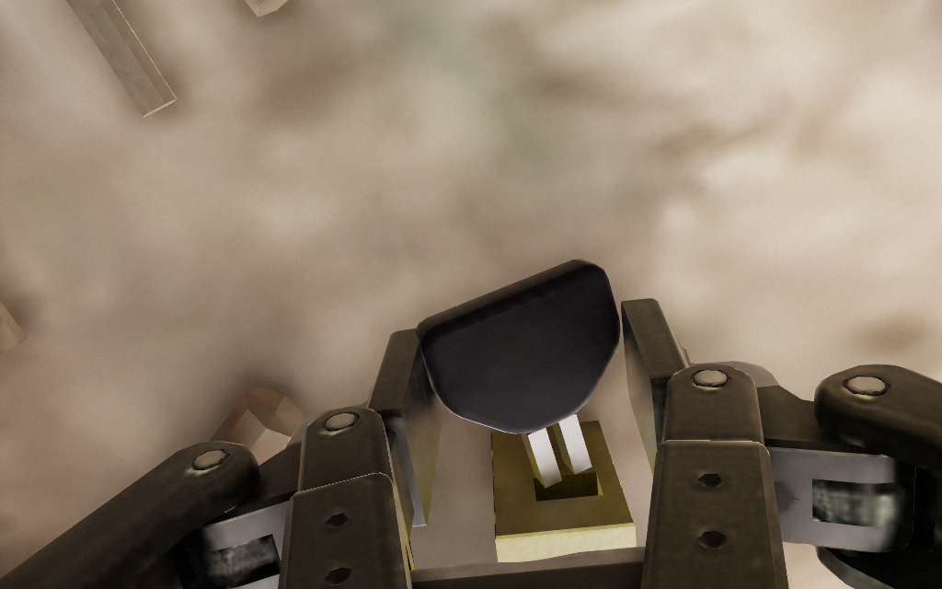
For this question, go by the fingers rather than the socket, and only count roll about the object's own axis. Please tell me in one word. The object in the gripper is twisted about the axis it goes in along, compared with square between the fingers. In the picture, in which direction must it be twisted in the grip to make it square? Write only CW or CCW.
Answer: CW
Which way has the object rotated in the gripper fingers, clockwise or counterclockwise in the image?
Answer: Counterclockwise
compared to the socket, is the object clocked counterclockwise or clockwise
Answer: counterclockwise
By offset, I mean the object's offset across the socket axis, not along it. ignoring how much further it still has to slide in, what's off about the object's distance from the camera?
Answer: it's too far
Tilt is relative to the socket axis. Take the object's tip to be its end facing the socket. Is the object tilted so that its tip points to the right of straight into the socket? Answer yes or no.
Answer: yes
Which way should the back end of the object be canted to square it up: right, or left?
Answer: It should be canted right.
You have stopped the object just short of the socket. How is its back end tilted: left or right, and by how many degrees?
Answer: Left, 10.7°
